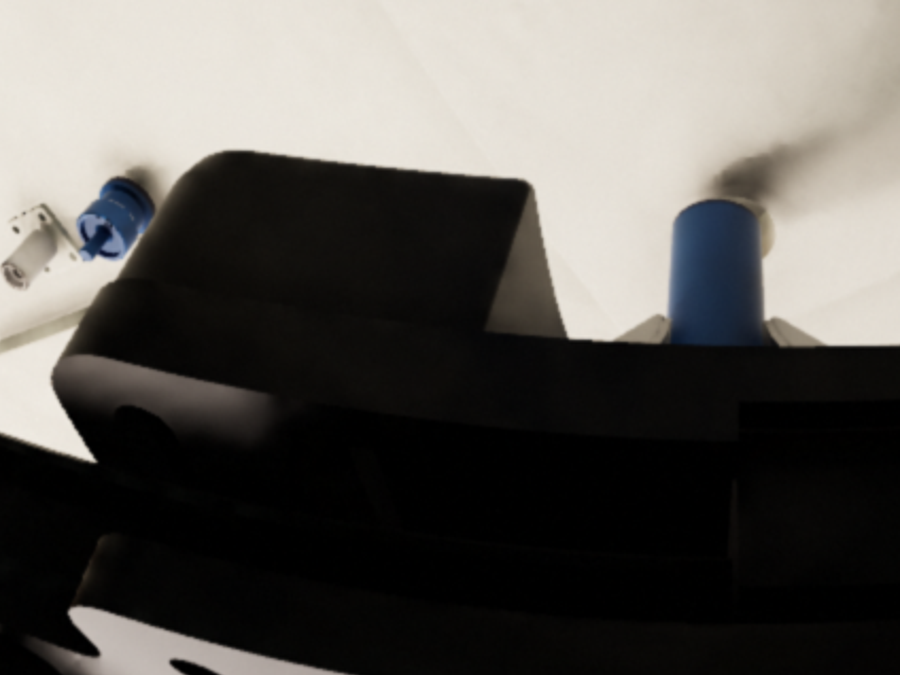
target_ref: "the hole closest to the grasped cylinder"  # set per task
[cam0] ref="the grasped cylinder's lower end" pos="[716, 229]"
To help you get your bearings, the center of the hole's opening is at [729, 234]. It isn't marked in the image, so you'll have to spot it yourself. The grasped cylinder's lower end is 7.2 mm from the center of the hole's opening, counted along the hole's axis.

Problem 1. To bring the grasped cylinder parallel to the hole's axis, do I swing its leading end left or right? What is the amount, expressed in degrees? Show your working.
Leading end at [716, 229]
20 mm back along its center line: [716, 311]
If it were straight, that would be at [716, 301]
The difference has a component of 0.7 px left
At about 6.21 px/mm, that's 0.7 / 6.21 = 0.1 mm
Its rear end leans asin(0.1 / 20) = 0° that way
Answer: 0°
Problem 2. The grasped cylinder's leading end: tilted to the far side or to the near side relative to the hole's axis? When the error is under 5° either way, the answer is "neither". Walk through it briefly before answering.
If it were straight, the grasped cylinder would be seen about 36° from end-on
It's seen about 43° from end-on
Its rear end leans 43 - 36 = 7° to the far side, so its leading end points to the near side
Answer: Near side
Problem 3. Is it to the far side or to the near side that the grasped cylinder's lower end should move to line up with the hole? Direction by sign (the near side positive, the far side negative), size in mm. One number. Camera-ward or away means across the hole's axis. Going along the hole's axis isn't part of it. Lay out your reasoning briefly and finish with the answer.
Leading end at [716, 229], hole at [729, 234]
Gap along the axis ≈ 7.2 mm
Pushed straight in, it lands at [716, 207]
Its miss has a component of 27.4 px to the near side
Scale that way ≈ 4.29 px/mm
Offset = 27.4 / 4.29 = 6.4 mm
Answer: -6.4
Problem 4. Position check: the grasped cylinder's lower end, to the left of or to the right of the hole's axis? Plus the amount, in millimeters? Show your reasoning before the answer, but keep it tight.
Leading end at [716, 229], hole at [729, 234]
Gap along the axis ≈ 7.2 mm
Pushed straight in, it lands at [716, 207]
Its miss has a component of 13.0 px left
Scale that way ≈ 5.43 px/mm
Offset = 13.0 / 5.43 = 2.4 mm
Answer: 2.4 mm left
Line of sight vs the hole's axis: 37°
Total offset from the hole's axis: 6.8 mm
